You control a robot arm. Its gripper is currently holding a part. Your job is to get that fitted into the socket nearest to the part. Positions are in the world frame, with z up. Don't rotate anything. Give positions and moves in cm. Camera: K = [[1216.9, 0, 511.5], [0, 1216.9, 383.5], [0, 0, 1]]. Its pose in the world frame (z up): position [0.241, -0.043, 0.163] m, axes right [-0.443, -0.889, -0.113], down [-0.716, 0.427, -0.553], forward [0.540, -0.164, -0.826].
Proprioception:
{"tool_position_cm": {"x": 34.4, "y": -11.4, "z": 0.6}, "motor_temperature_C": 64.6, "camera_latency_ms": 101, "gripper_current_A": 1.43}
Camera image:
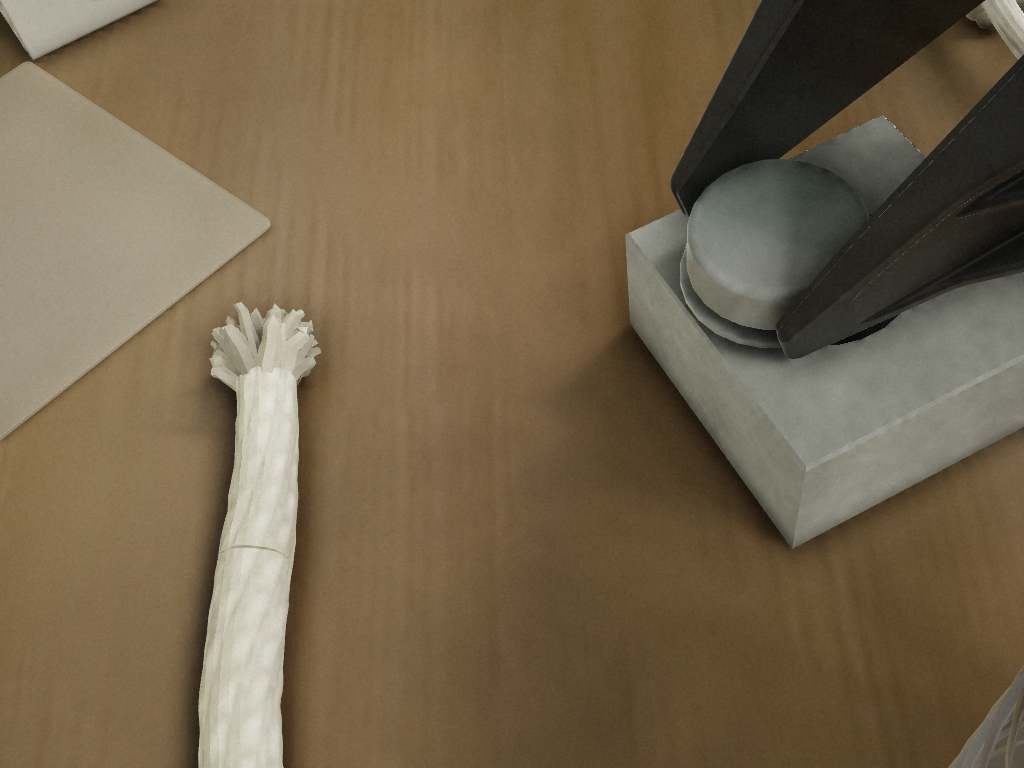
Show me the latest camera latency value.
101 ms

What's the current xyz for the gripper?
{"x": 34.4, "y": -11.4, "z": 0.6}

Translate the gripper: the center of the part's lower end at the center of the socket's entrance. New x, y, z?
{"x": 34.2, "y": -12.2, "z": 0.4}

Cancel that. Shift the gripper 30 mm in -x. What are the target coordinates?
{"x": 31.4, "y": -11.4, "z": 0.6}
